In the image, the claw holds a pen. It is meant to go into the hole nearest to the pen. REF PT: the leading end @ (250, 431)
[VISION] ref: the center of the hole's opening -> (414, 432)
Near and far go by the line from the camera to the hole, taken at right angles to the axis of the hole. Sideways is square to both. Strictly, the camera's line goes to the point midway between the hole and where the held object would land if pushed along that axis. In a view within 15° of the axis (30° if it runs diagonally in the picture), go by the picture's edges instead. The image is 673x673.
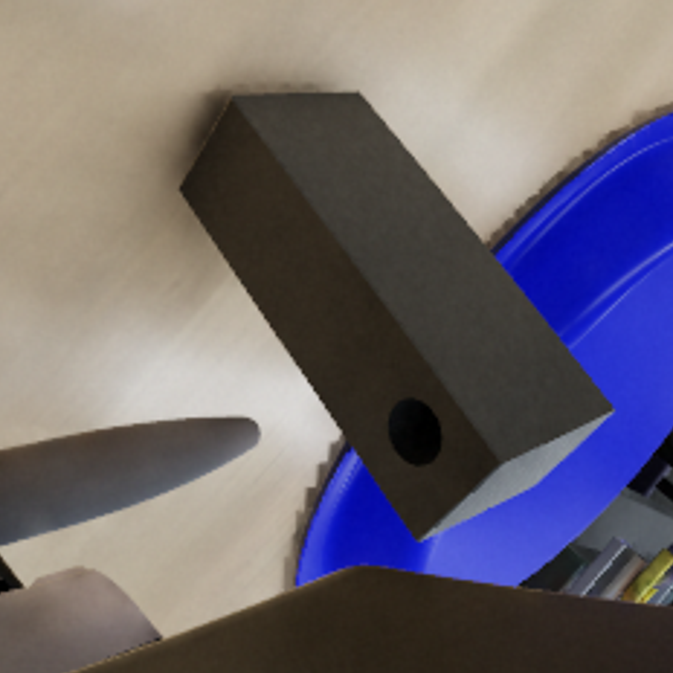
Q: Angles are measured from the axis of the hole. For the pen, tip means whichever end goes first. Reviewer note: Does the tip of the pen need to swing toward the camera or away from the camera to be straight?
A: The tip needs to swing 10° toward the camera.
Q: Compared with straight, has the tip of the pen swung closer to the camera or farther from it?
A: farther
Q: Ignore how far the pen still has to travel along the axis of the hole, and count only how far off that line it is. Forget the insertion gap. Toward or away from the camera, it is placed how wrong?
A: Too far away from the camera
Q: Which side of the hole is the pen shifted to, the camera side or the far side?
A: The far side, 7 mm.
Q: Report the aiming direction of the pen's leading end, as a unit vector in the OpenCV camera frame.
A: [0.66, 0.00, 0.76]
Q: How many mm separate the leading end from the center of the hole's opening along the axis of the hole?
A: 22 mm
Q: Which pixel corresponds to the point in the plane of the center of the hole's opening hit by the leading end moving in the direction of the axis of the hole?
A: (363, 397)
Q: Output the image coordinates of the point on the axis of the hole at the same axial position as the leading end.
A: (303, 472)
